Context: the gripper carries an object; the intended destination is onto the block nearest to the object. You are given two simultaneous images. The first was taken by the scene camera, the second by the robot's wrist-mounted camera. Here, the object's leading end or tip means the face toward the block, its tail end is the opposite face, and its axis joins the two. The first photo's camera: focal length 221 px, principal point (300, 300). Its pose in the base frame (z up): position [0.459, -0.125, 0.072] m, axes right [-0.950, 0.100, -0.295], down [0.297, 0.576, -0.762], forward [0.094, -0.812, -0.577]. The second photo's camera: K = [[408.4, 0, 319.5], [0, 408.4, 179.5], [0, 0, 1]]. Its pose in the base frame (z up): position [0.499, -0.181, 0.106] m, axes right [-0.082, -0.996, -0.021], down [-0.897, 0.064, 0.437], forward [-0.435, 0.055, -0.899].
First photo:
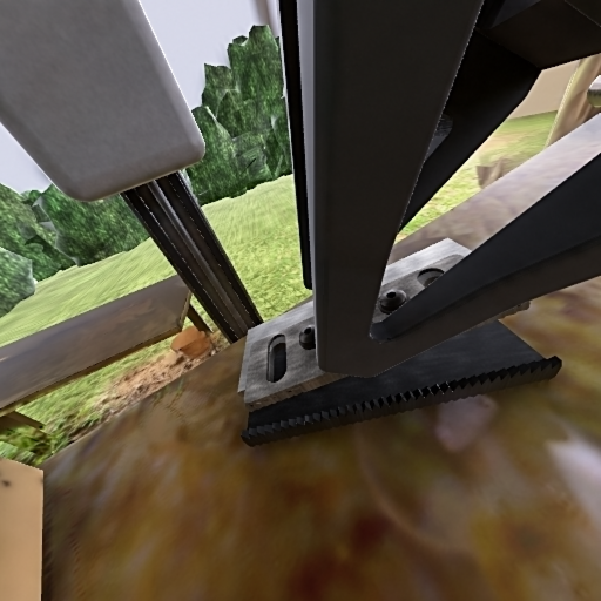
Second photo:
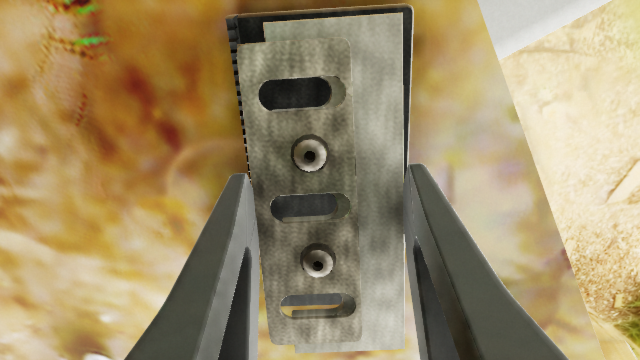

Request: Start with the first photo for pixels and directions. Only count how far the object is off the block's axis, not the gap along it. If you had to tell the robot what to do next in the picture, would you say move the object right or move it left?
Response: I'd say move it right.
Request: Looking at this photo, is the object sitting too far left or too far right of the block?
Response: It's sitting too far left.
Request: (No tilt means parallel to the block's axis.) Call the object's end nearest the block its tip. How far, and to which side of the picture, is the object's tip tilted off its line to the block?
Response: 10° to the right
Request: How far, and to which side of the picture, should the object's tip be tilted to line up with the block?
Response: 10° to the left
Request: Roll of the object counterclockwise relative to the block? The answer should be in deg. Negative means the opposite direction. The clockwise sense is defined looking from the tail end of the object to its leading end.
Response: -1
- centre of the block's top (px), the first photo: (365, 349)
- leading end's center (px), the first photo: (353, 323)
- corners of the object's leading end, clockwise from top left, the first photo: (251, 334), (449, 244), (548, 302), (239, 417)
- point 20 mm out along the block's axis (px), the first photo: (356, 307)
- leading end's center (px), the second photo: (329, 201)
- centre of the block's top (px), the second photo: (329, 183)
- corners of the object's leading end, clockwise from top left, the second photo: (236, 25), (400, 13), (403, 342), (273, 347)
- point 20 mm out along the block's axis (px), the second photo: (329, 222)
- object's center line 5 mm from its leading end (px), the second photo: (329, 208)
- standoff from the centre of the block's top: 14 mm
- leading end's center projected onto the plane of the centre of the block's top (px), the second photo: (329, 176)
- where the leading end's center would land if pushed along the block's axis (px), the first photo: (359, 350)
